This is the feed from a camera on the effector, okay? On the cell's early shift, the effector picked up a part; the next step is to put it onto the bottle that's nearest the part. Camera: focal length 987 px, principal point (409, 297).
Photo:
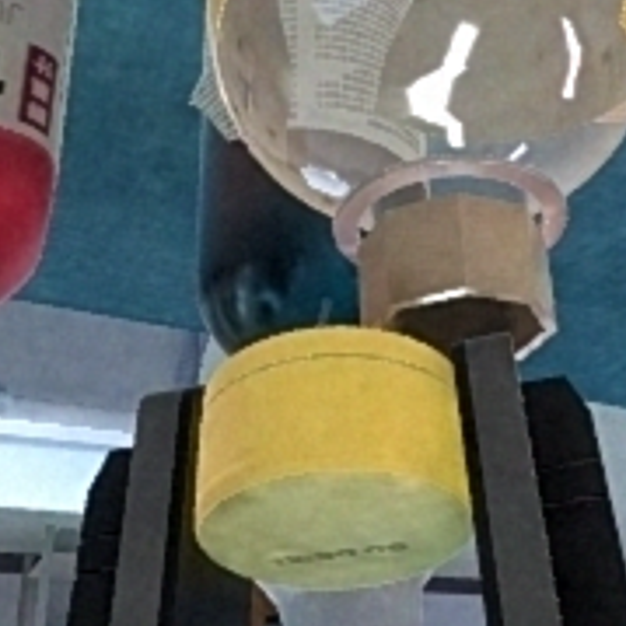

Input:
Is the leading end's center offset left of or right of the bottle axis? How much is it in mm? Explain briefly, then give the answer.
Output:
Leading end at (336, 401), bottle at (459, 334)
Gap along the axis ≈ 10.9 mm
Pushed straight on, it lands at (334, 317)
Its miss has a component of 123.9 px left
Scale that way ≈ 8.02 px/mm
Offset = 123.9 / 8.02 = 15.4 mm
Final answer: Left, 15.4 mm
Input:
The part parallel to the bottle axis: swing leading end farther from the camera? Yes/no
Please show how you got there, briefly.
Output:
If it were straight, the part would be seen about 68° from end-on
It's seen about 58° from end-on
Its back end leans 68 - 58 = 10° closer to the camera, so its leading end points farther from the camera
Final answer: No
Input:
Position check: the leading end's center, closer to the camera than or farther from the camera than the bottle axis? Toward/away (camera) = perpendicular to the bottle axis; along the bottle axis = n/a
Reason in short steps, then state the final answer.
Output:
Leading end at (336, 401), bottle at (459, 334)
Gap along the axis ≈ 10.9 mm
Pushed straight on, it lands at (334, 317)
Its miss has a component of 23.7 px closer to the camera
Scale that way ≈ 3.48 px/mm
Offset = 23.7 / 3.48 = 6.8 mm
Final answer: Closer
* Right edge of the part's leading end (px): (465, 392)
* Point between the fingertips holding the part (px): (345, 446)
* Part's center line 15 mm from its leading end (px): (338, 520)
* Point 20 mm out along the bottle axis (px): (472, 486)
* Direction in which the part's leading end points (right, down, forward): [-0.06, -0.79, 0.61]
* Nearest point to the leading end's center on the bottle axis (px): (466, 414)
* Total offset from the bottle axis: 16.9 mm
